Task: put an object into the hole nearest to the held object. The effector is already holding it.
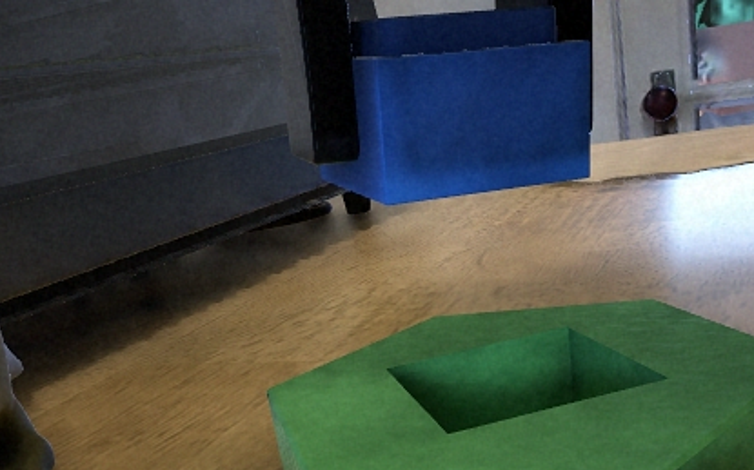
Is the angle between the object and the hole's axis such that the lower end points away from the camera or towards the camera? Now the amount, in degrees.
2° away

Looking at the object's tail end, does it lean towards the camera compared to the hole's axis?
Yes

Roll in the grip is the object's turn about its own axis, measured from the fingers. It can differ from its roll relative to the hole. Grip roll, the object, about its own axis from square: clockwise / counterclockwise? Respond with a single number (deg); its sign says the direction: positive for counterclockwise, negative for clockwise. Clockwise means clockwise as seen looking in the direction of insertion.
5

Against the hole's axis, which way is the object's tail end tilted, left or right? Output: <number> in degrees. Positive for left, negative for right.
-5

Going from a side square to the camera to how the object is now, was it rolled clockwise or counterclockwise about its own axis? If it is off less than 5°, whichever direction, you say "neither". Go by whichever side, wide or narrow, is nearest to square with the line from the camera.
Counterclockwise

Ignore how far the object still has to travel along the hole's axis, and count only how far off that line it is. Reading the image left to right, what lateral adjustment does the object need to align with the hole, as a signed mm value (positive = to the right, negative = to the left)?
+7 mm

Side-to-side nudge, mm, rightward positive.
7 mm

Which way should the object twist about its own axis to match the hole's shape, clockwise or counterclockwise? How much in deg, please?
5° clockwise

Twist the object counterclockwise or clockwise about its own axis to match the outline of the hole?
Clockwise

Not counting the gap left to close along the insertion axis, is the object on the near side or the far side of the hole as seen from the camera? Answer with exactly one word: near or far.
far

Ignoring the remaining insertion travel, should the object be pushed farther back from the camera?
No.
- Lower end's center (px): (447, 178)
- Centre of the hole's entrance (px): (515, 373)
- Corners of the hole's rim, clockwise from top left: (385, 368), (567, 326), (669, 378), (447, 434)
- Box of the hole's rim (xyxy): [385, 326, 669, 434]
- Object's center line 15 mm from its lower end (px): (442, 79)
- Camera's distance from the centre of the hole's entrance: 14.2 cm
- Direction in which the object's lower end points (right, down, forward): [0.07, 0.94, 0.34]
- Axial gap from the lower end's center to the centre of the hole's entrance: 30 mm
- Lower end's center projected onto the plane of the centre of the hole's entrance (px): (471, 357)
